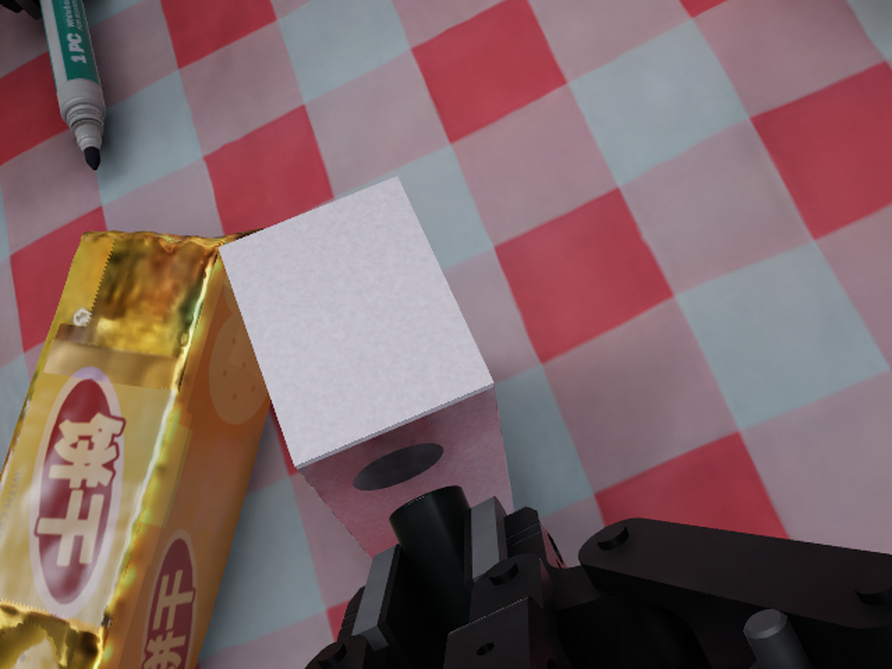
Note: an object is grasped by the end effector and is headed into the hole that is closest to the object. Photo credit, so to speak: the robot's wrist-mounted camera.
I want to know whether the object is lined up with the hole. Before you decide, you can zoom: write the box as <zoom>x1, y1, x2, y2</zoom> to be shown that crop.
<zoom>270, 360, 570, 660</zoom>
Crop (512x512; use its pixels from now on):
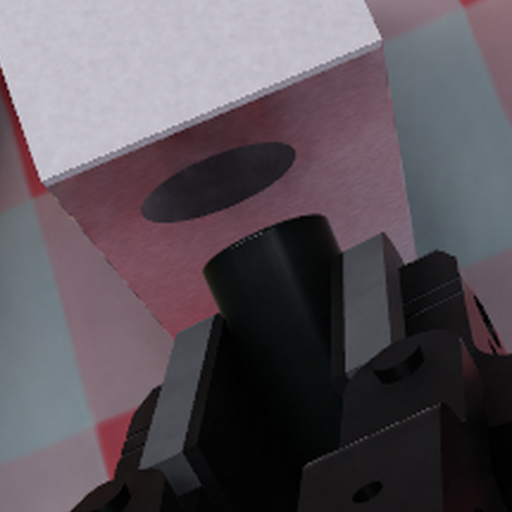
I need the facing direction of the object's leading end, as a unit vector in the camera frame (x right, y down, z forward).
[-0.40, -0.85, 0.35]
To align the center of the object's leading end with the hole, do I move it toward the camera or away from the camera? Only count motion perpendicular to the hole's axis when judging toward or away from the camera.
Toward
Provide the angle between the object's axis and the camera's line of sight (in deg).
77.9°
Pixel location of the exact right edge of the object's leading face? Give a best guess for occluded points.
[326, 215]
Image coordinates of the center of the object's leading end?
[264, 243]
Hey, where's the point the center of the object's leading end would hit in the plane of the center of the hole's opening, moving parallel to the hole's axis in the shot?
[245, 197]
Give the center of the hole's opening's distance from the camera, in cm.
19.4 cm
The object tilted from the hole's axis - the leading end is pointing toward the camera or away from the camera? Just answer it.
Toward
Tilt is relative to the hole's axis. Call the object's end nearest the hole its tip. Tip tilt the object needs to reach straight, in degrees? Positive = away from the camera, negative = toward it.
+4.5°
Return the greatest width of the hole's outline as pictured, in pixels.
166 px
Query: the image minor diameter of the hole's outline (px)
54 px
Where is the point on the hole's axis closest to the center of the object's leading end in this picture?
[238, 231]
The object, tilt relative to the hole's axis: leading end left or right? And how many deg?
Left, 1.2°
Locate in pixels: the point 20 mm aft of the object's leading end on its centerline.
[333, 401]
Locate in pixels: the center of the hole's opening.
[219, 183]
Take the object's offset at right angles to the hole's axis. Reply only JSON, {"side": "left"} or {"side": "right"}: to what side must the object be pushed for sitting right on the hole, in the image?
{"side": "left"}
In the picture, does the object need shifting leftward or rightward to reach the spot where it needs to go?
It needs shifting leftward.
